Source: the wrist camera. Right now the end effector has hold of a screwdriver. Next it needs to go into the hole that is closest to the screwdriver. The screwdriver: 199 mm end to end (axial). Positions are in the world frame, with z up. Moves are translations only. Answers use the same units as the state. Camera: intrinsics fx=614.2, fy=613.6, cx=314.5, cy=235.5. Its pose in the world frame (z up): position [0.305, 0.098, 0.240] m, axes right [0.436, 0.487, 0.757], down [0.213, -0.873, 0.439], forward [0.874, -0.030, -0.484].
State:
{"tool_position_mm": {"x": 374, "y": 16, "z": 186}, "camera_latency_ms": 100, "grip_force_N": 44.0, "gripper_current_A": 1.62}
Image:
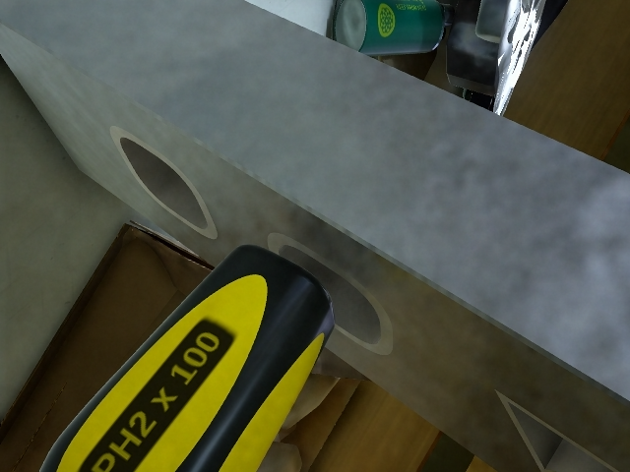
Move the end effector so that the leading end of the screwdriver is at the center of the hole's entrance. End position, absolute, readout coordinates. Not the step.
{"x": 391, "y": 14, "z": 186}
